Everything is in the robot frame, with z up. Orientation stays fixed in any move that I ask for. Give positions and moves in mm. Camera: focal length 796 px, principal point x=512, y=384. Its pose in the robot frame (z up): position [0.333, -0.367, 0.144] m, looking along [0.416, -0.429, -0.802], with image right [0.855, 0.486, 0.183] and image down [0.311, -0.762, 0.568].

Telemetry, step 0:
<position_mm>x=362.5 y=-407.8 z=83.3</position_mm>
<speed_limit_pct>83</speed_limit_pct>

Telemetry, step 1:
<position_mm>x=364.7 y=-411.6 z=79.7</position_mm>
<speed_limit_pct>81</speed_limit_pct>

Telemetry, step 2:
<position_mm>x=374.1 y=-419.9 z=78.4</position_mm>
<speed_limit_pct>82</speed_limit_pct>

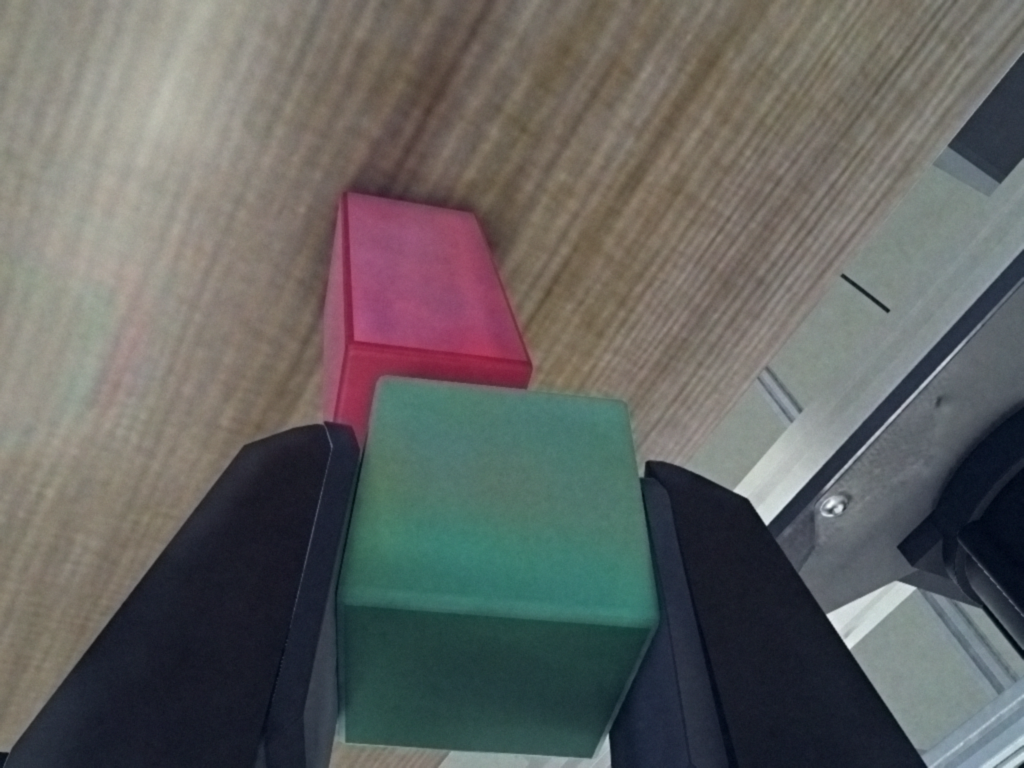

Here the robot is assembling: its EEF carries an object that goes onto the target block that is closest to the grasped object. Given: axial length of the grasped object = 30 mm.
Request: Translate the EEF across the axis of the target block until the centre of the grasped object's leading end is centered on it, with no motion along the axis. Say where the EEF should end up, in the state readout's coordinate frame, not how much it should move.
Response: x=374.1 y=-433.5 z=78.4
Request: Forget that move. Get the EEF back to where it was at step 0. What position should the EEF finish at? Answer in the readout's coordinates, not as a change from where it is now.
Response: x=362.5 y=-407.8 z=83.3
